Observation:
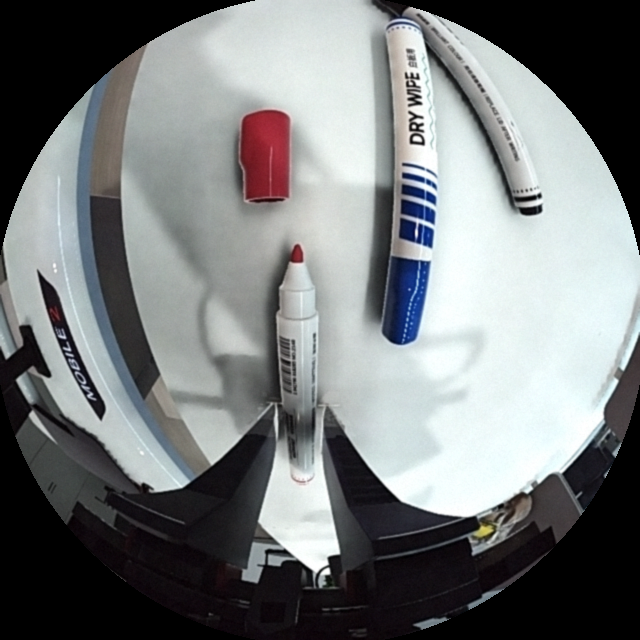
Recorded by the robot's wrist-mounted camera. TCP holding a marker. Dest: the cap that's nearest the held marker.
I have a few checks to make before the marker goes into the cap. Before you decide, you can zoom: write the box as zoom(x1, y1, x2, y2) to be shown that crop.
zoom(210, 150, 410, 350)
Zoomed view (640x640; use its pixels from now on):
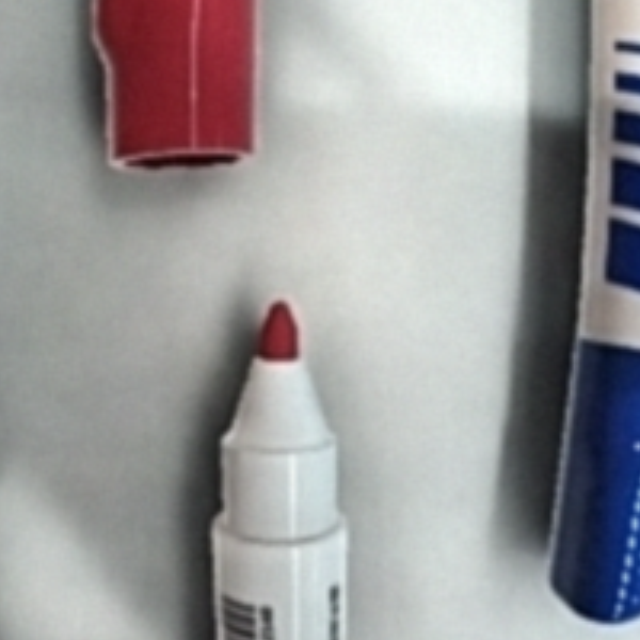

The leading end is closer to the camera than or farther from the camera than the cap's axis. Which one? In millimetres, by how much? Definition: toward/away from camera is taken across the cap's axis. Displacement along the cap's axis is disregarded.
Can't tell exactly from this view: probably between 5.0 mm closer and 6.0 mm farther. I'd look again from closer, or from another side.

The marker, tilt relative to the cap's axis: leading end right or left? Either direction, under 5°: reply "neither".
neither

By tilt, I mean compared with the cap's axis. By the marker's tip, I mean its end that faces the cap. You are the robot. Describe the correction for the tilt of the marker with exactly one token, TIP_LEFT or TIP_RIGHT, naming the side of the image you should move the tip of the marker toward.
TIP_LEFT

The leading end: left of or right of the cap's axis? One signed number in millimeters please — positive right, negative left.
9.6

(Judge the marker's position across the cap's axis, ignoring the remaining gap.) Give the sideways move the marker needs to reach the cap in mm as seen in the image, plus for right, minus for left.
-9.6 mm

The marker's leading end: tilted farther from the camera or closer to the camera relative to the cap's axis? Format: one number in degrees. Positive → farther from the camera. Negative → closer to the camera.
2
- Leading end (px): [280, 300]
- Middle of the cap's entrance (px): [182, 160]
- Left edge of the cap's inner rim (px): [123, 165]
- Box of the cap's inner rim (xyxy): [122, 152, 242, 167]
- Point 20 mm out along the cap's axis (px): [188, 349]
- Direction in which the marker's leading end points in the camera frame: [0.03, -0.93, -0.37]
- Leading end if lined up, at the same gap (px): [186, 303]
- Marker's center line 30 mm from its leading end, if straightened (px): [287, 569]
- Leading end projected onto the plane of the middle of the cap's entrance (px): [278, 154]
